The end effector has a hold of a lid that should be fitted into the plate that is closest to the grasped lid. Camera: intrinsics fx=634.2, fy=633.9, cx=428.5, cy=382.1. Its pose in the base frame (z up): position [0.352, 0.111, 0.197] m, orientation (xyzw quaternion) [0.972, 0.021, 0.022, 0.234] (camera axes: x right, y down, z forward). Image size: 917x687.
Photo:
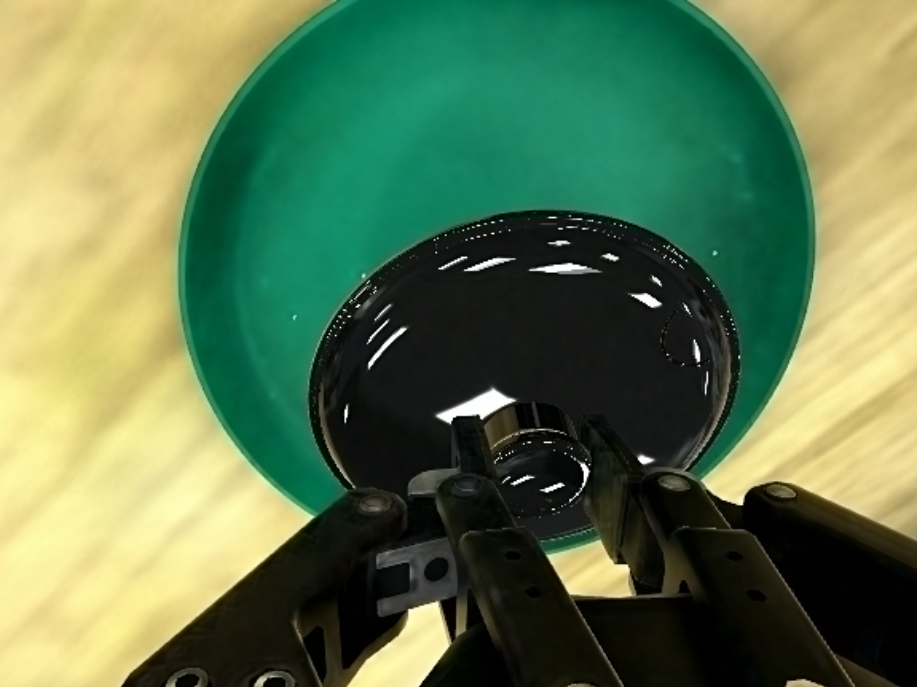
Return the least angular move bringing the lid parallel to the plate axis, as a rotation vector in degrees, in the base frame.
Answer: [-12, 0, 0]

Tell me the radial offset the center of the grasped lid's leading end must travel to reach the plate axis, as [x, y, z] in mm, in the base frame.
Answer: [-6.4, 19.5, 0.0]

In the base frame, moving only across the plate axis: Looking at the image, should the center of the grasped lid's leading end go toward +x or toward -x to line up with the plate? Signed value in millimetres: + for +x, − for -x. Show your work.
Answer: Move to the right ≈ 1.7 mm, along [0.92, 0.39, 0.00]
Move away from the viewer ≈ -20.5 mm, along [0.39, -0.92, 0.00]
x: 1.7 × 0.92 + -20.5 × 0.39 = -6.4 mm
So: -6.4

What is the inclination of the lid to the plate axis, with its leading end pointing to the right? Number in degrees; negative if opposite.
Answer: 4

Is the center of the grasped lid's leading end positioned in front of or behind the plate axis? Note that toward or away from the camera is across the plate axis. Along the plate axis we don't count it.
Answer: Behind

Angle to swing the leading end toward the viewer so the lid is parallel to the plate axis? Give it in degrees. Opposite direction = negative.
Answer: -11

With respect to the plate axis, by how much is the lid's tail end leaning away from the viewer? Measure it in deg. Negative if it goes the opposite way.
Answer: 11
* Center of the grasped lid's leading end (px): (521, 410)
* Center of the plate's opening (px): (498, 325)
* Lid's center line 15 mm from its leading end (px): (529, 446)
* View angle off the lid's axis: 42°
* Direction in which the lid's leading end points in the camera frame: [-0.03, -0.62, 0.78]
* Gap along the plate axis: 15.9 mm
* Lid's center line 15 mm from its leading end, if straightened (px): (530, 437)
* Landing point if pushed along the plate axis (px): (512, 384)
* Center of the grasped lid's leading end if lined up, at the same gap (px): (506, 347)
